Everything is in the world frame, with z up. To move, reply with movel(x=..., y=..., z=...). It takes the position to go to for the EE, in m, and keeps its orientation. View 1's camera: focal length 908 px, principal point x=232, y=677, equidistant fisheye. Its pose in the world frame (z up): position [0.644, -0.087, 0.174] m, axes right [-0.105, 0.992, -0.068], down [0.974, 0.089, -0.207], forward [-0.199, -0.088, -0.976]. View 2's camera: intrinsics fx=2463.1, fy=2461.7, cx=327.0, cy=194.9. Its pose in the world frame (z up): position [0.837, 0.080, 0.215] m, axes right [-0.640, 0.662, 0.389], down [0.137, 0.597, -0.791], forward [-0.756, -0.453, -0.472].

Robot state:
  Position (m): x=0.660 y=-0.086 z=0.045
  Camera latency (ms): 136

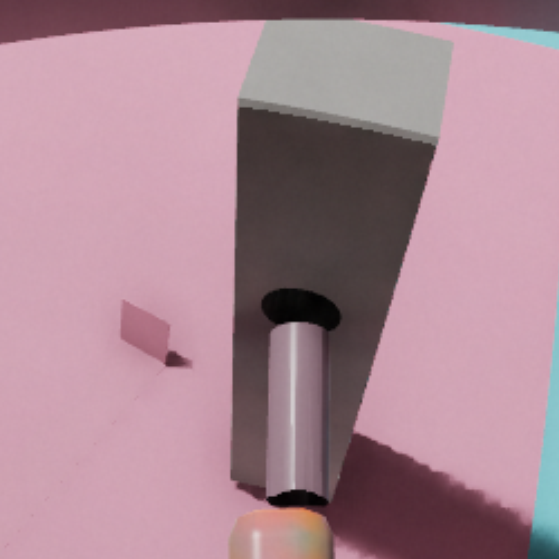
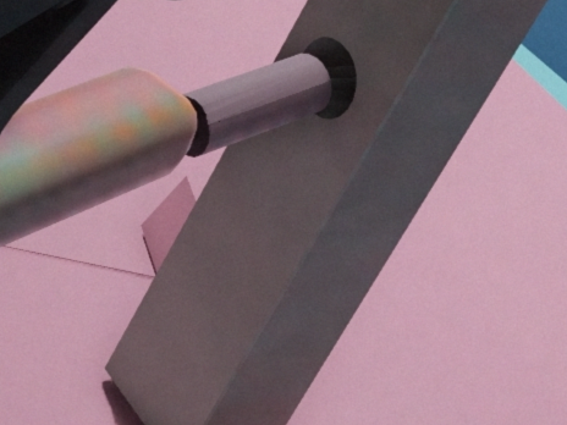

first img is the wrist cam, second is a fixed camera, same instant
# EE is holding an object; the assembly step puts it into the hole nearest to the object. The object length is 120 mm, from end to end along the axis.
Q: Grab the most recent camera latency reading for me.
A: 136 ms
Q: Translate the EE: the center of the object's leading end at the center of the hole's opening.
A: movel(x=0.656, y=-0.086, z=0.045)
